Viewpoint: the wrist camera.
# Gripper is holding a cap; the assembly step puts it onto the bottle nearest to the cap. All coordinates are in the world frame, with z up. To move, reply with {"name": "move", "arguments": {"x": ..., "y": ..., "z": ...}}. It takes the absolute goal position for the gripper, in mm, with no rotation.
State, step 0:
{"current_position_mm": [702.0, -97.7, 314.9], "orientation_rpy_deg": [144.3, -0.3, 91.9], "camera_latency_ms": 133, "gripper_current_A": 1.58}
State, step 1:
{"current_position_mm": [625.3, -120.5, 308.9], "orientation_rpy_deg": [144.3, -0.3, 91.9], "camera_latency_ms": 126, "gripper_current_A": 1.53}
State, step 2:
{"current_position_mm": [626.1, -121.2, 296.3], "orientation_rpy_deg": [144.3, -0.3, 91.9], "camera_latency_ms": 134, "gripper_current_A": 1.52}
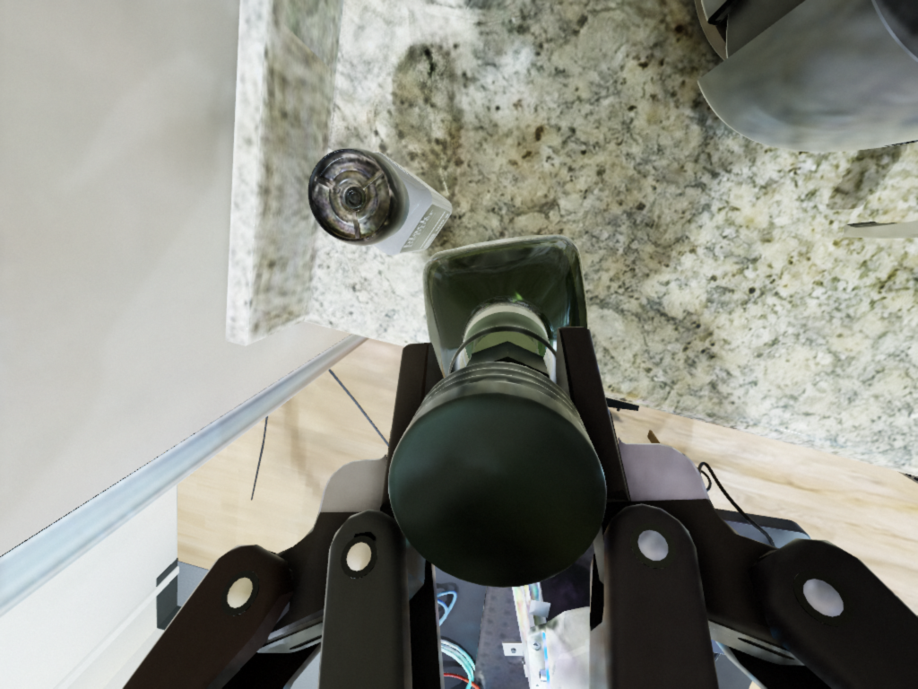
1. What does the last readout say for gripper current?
1.52 A
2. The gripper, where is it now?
[626.1, -121.2, 296.3]
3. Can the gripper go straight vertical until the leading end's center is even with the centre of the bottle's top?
{"name": "move", "arguments": {"x": 626.1, "y": -121.2, "z": 276.6}}
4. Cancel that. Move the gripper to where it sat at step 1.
{"name": "move", "arguments": {"x": 625.3, "y": -120.5, "z": 308.9}}
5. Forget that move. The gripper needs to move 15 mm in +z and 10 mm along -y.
{"name": "move", "arguments": {"x": 626.1, "y": -131.2, "z": 311.3}}
